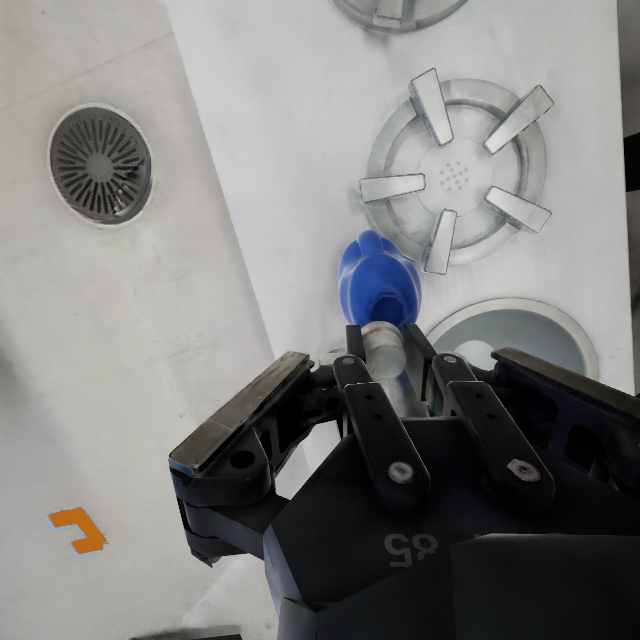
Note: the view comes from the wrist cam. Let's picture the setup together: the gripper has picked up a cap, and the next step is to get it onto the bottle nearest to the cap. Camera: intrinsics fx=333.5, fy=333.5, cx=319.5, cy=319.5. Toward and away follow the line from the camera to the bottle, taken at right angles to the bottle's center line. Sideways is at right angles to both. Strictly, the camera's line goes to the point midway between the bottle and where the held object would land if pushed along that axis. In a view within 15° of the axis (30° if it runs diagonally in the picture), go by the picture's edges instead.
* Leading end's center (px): (378, 342)
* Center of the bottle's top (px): (388, 312)
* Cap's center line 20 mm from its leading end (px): (384, 359)
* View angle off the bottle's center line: 15.1°
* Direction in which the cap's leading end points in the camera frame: [0.02, -0.34, 0.94]
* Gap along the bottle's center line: 3 mm
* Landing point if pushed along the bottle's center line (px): (378, 340)
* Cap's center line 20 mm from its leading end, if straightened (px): (382, 355)
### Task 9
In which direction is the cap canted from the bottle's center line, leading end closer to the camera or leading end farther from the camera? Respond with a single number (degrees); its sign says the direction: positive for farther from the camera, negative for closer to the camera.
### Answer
-5.8
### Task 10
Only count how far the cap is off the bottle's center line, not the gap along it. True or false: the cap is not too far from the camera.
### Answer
False
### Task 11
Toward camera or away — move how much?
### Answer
13 mm toward the camera.
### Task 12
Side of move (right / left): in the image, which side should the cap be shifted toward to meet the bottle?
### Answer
Right
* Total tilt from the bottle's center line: 5.9°
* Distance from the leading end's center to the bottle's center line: 16 mm
